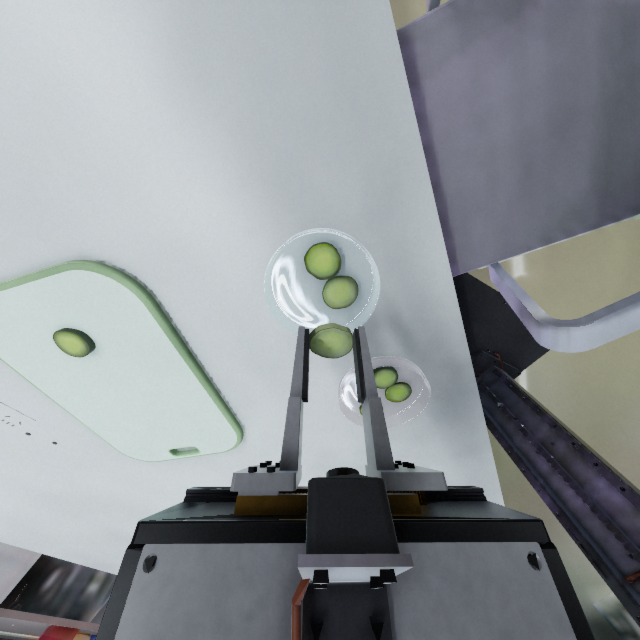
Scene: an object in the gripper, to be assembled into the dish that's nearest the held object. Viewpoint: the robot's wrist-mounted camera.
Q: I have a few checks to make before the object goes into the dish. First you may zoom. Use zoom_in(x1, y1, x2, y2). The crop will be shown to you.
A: zoom_in(190, 190, 440, 440)
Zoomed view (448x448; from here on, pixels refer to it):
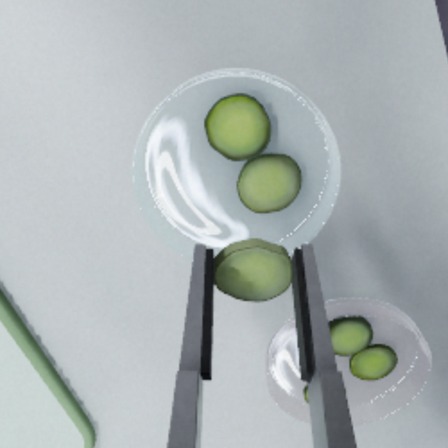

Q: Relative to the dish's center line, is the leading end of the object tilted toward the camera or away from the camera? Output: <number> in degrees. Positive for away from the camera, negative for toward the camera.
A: -10

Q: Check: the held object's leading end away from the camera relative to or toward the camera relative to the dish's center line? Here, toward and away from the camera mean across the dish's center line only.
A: away

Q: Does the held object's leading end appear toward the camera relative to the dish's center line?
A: no

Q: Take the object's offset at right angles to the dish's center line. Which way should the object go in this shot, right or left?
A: It should go left.

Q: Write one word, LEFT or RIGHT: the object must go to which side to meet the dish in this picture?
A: LEFT
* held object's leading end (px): (251, 266)
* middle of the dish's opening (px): (236, 185)
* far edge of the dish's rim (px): (240, 268)
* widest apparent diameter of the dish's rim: 202 px
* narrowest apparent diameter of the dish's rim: 191 px
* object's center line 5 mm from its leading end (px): (252, 275)
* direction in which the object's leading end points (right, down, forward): [-0.01, -0.62, 0.79]
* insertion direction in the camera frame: [0.01, -0.48, 0.88]
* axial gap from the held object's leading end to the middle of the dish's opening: 37.2 mm
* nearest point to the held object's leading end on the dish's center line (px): (236, 220)
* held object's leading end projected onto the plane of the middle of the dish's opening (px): (248, 225)
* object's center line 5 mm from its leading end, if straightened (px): (252, 273)
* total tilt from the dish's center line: 10°
